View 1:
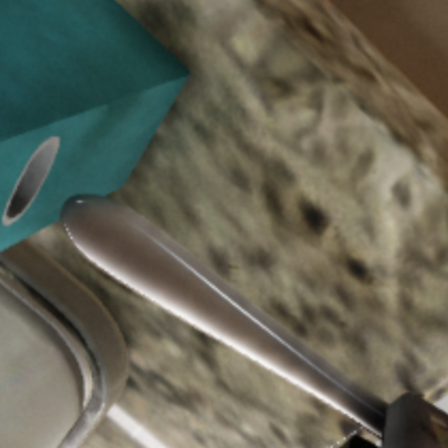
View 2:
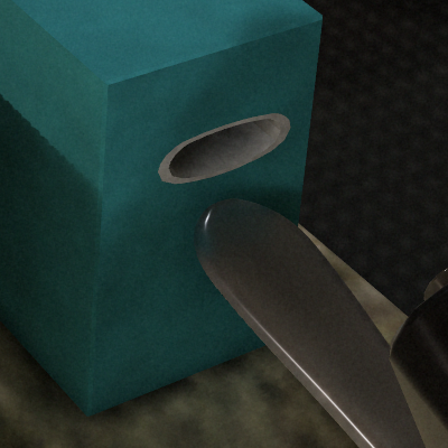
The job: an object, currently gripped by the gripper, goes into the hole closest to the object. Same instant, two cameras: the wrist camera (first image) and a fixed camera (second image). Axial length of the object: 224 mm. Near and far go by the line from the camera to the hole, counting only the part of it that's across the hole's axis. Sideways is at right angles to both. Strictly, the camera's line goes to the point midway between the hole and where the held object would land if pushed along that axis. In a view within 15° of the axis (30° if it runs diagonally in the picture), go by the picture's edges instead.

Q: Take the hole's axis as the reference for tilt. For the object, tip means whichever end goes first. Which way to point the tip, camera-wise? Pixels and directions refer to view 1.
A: Away from the camera.
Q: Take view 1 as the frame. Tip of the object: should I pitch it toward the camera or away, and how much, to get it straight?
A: Away, 9.4°
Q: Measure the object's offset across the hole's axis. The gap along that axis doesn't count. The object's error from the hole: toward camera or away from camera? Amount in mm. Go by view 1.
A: Away from camera, 7.7 mm.
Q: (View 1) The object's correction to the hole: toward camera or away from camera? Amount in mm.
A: Toward camera, 7.7 mm.
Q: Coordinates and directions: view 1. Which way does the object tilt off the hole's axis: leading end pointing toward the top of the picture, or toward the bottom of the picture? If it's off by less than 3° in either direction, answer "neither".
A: Down
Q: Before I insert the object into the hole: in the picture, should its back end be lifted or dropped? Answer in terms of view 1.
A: Dropped
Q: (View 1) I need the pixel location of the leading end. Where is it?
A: (63, 203)
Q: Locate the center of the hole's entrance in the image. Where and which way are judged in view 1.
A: (30, 182)
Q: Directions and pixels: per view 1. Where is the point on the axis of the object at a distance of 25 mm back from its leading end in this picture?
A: (165, 273)
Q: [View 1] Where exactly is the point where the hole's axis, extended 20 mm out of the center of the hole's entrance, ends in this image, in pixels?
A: (109, 252)
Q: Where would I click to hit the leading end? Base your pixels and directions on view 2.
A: (216, 204)
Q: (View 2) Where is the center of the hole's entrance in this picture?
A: (225, 148)
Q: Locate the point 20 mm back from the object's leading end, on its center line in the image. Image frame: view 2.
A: (285, 294)
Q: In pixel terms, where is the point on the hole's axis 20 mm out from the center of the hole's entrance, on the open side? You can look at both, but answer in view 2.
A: (301, 214)
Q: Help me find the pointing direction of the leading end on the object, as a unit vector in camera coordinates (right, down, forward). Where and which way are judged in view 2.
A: [-0.53, -0.66, 0.54]
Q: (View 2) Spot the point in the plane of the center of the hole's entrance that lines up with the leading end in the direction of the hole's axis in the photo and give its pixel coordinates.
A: (199, 189)
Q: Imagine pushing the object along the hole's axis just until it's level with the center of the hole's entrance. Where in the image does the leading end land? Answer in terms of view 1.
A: (45, 187)
